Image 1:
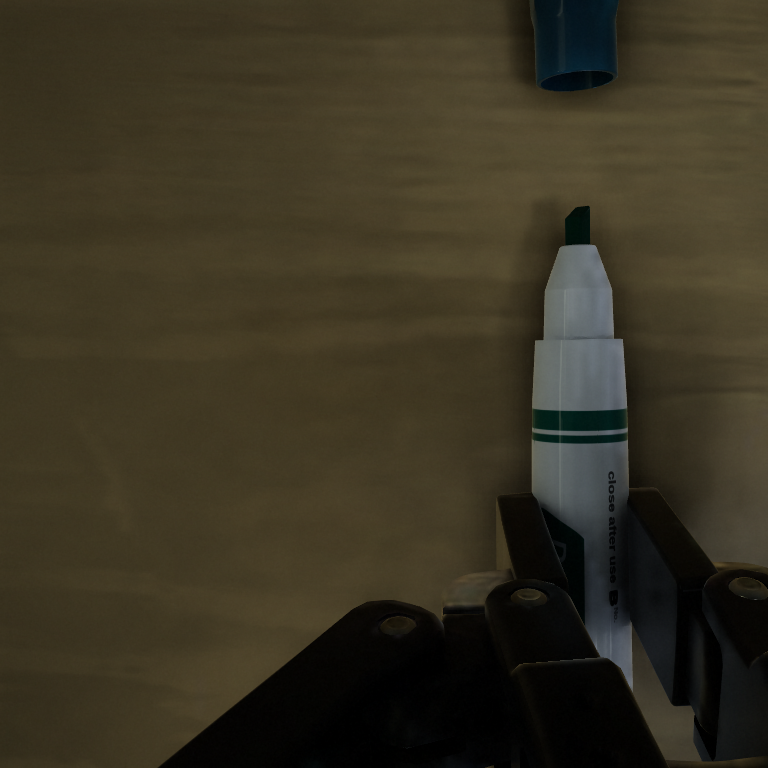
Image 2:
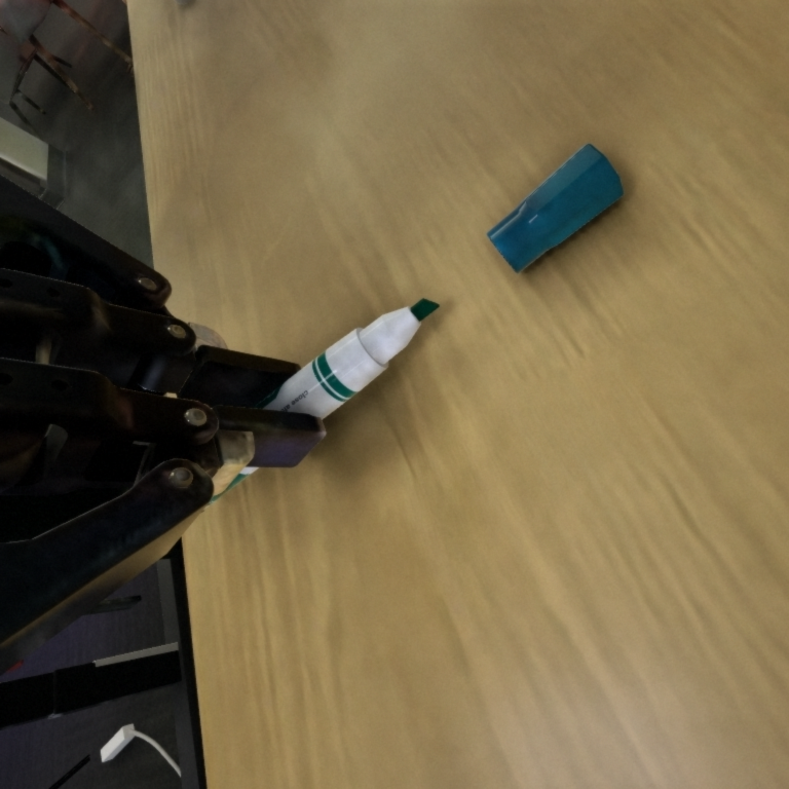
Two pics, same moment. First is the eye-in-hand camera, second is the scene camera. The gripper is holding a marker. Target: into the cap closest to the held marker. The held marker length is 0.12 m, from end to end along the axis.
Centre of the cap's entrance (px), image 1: (576, 81)
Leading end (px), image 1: (579, 205)
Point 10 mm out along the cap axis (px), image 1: (578, 136)
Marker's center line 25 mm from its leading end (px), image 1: (580, 342)
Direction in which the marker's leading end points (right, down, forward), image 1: [-0.02, -1.00, -0.04]
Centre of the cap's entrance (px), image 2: (501, 254)
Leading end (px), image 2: (436, 301)
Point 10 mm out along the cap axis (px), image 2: (473, 277)
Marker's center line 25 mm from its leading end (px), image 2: (373, 350)
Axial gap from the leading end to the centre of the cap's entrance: 23 mm
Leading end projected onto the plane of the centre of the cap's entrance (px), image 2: (498, 250)
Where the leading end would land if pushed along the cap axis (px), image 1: (574, 79)

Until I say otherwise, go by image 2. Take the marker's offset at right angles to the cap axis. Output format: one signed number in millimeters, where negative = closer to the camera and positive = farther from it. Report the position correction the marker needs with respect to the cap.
1

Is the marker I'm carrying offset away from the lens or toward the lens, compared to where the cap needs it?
It's offset toward the lens.

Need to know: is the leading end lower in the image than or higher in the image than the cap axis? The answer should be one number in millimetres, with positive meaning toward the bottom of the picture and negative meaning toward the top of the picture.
-1

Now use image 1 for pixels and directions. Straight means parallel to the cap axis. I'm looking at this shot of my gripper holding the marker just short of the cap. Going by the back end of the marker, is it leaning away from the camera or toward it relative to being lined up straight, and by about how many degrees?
Toward the camera, 2°

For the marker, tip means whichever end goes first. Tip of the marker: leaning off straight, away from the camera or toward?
Away
